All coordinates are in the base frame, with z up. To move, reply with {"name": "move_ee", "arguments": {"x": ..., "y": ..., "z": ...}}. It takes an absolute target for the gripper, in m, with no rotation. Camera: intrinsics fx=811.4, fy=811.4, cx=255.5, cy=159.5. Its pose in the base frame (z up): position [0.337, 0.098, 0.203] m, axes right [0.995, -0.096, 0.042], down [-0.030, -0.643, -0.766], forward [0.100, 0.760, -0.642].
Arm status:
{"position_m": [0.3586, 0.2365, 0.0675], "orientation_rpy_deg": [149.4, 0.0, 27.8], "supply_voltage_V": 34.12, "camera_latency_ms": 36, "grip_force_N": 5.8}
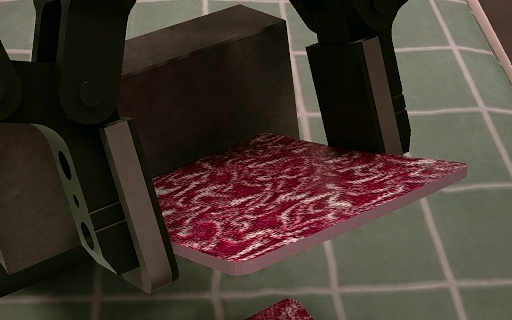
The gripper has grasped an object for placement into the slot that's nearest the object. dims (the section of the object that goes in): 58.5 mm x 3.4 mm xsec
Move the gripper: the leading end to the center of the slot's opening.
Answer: {"name": "move_ee", "arguments": {"x": 0.3578, "y": 0.2391, "z": 0.0635}}

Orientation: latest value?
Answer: [149.4, 0.0, 27.8]
